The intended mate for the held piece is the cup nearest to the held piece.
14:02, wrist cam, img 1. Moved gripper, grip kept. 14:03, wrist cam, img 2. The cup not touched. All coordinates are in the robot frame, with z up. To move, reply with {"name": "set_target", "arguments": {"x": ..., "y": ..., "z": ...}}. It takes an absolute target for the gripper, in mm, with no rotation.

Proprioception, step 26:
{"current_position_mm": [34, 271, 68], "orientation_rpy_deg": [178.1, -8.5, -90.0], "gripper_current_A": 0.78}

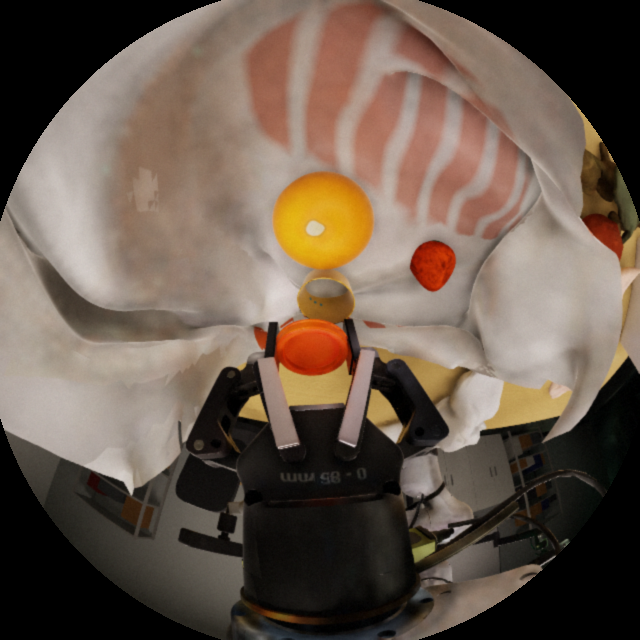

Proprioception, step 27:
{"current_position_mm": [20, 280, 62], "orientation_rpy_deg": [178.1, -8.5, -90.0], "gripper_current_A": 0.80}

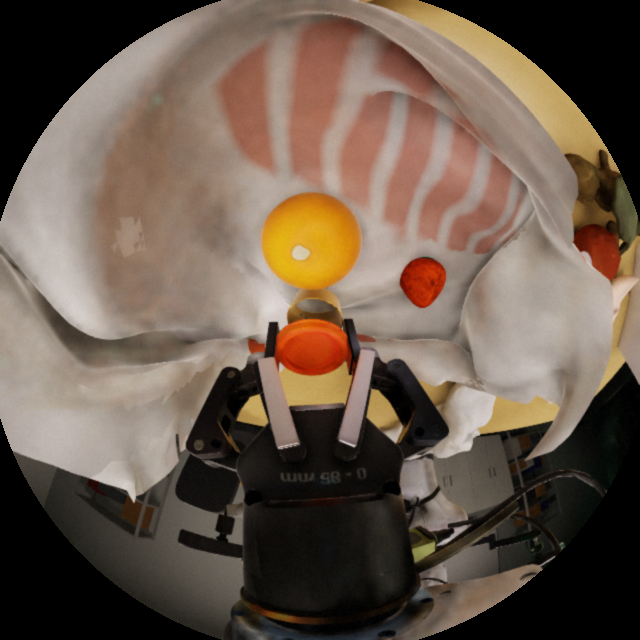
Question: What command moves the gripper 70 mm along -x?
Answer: {"name": "set_target", "arguments": {"x": -50, "y": 280, "z": 62}}
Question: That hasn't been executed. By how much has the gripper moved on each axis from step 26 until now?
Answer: [-14, 9, -6]
